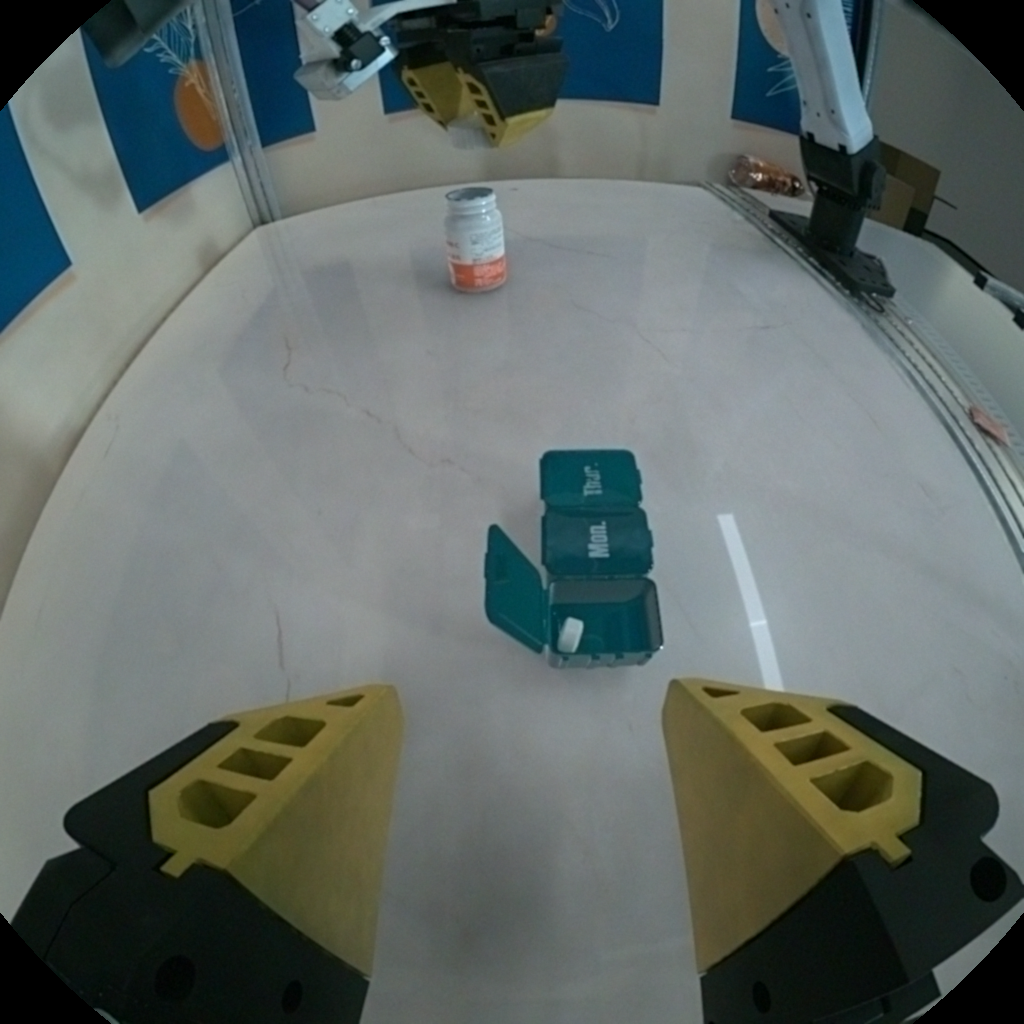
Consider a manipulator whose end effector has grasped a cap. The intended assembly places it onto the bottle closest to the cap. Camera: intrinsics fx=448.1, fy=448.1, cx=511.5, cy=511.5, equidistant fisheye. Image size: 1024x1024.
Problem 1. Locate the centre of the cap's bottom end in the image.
(482, 140)
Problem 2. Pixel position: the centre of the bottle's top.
(469, 192)
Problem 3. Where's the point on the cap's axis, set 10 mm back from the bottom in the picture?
(481, 127)
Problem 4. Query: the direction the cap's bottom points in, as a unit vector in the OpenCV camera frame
[0.03, 0.43, 0.90]
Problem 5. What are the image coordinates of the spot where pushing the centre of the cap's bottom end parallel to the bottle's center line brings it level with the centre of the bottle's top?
(487, 198)
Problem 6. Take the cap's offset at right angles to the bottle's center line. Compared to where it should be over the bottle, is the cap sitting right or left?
right
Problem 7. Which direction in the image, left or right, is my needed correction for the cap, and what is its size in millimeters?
Left, 12.0 mm
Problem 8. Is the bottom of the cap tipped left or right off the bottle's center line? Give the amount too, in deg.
left, 0.2°
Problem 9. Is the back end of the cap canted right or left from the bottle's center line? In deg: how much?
right, 0.2°
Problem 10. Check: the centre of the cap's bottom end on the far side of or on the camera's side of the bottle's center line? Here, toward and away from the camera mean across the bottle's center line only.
camera's side
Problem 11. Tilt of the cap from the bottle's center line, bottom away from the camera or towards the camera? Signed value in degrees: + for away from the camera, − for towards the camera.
+8.8
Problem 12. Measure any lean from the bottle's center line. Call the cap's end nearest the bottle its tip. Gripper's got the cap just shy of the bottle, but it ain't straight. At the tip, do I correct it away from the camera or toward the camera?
Toward
